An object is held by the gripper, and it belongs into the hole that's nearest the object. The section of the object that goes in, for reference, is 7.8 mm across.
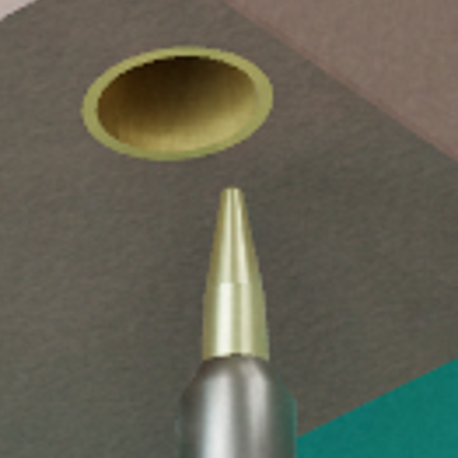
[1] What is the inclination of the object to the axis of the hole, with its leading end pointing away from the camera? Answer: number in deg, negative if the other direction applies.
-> -6.0
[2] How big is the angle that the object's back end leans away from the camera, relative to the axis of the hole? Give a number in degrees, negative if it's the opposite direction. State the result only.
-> 6.0
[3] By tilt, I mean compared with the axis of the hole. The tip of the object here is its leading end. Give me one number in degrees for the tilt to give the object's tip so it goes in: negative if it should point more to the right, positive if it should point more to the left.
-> +4.8°
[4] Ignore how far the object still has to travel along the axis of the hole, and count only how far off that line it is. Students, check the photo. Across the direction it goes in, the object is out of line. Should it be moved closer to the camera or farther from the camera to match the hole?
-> Closer
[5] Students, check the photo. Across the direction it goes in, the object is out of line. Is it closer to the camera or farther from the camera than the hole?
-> Farther
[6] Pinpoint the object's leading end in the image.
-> [232, 187]
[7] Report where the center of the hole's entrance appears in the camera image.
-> [177, 104]
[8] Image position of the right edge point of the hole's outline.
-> [259, 95]
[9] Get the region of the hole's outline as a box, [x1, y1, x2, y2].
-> [96, 55, 258, 151]
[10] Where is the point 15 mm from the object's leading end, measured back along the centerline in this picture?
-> [235, 387]
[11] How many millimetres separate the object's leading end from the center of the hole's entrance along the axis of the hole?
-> 3.4 mm
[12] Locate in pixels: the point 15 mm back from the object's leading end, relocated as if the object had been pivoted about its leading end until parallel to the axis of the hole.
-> [253, 374]
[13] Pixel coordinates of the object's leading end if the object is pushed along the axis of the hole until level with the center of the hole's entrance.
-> [227, 145]
